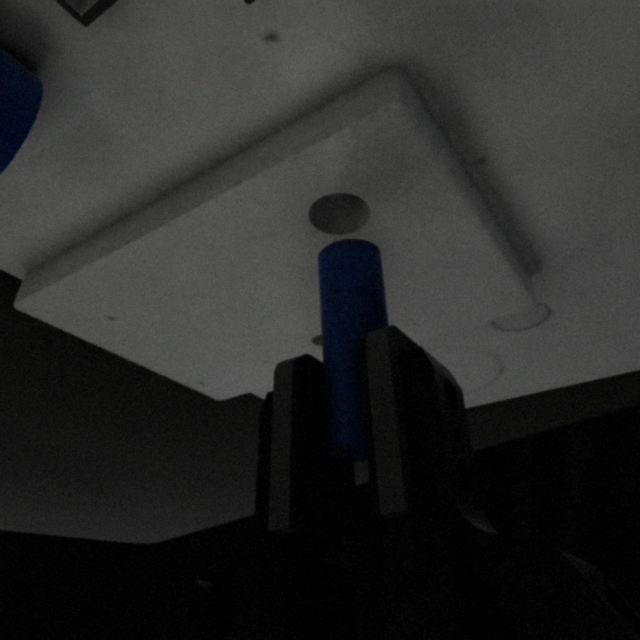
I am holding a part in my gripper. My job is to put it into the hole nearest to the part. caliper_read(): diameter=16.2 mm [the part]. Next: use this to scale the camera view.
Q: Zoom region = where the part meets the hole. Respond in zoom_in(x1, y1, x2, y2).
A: zoom_in(150, 70, 530, 450)
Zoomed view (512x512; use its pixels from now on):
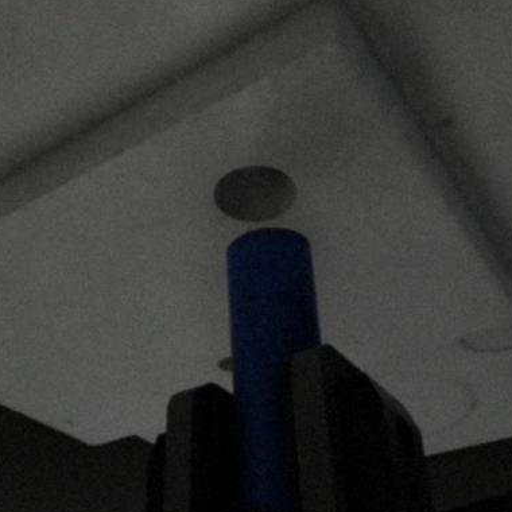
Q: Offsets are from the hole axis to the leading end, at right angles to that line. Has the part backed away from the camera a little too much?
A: No
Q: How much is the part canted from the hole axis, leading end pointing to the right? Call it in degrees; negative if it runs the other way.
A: -2
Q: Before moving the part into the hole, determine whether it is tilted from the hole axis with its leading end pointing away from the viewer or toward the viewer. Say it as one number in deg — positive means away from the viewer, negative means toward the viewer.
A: -1
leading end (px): (268, 249)
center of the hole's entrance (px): (255, 195)
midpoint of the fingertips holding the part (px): (277, 428)
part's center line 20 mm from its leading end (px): (275, 340)
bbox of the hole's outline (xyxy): [214, 166, 297, 222]
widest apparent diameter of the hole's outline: 83 px
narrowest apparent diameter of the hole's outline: 55 px
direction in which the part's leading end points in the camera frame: [-0.04, -0.87, 0.49]
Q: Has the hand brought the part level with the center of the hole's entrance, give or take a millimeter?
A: no
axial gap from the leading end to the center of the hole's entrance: 15.7 mm
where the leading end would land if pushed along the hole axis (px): (265, 186)
